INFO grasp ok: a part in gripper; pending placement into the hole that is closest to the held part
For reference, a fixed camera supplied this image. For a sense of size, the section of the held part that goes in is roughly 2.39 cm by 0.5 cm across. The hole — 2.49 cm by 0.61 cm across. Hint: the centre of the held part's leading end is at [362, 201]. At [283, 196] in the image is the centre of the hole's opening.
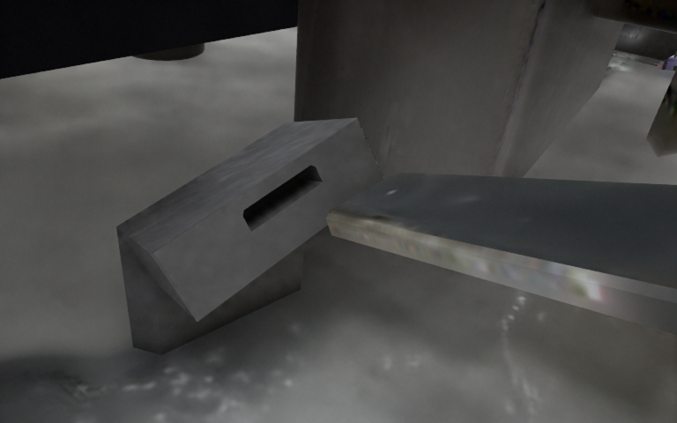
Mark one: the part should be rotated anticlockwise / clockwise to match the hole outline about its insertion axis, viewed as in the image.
anticlockwise

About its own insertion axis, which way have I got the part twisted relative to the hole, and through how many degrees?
Clockwise, through 7 degrees.
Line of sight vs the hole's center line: 27 degrees
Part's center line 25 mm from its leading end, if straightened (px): [438, 214]
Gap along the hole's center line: 28.7 mm
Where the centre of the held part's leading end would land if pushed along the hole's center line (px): [303, 191]
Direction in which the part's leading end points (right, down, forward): [-0.54, -0.10, 0.84]
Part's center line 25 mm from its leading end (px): [439, 212]

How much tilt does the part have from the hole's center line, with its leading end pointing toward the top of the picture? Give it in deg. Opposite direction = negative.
-1

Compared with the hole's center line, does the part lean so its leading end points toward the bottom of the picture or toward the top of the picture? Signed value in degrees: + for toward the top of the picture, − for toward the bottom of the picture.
-1

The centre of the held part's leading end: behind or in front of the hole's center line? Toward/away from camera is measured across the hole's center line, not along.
Behind

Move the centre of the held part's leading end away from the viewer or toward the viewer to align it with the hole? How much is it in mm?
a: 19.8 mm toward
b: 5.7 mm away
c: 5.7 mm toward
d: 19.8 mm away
c
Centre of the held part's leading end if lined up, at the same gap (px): [340, 208]

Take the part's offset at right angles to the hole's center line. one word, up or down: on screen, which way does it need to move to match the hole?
down
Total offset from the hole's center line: 6.2 mm
